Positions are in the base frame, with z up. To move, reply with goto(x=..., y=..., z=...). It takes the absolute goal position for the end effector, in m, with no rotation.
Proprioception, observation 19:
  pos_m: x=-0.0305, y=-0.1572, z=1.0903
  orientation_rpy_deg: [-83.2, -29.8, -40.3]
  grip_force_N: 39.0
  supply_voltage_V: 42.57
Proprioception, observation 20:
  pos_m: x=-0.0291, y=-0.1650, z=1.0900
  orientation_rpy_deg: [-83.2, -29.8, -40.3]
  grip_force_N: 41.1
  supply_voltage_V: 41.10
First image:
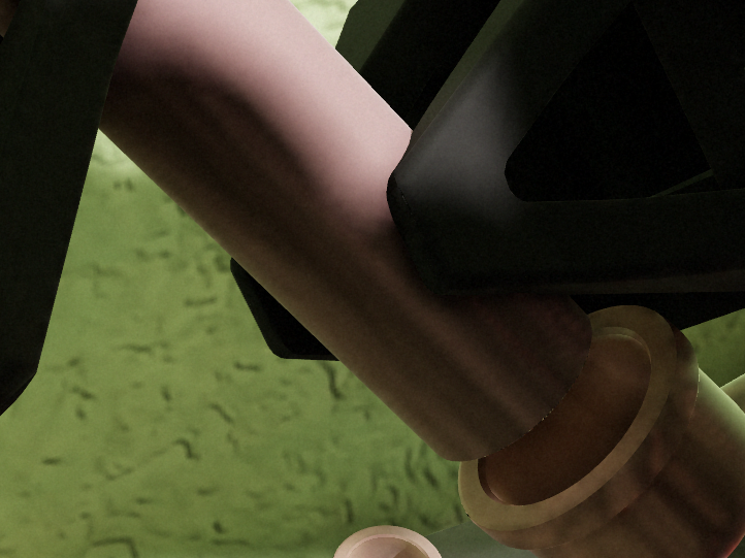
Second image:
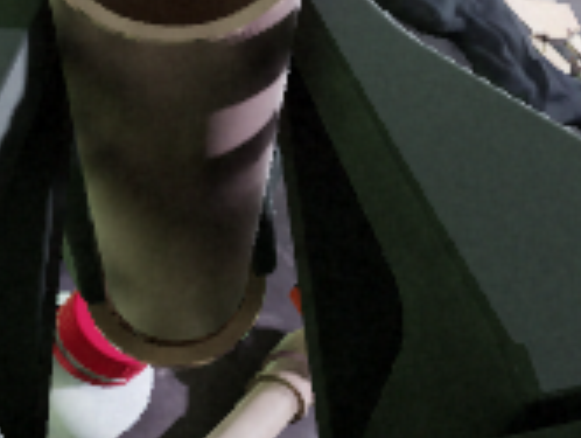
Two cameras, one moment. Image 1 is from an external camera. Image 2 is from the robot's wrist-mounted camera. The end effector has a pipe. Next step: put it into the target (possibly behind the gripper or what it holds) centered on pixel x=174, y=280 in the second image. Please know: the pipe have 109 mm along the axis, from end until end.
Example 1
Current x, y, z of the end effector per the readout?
x=-0.0291, y=-0.1650, z=1.0900

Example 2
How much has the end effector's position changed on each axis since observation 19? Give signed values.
x=0.0014, y=-0.0078, z=-0.0003
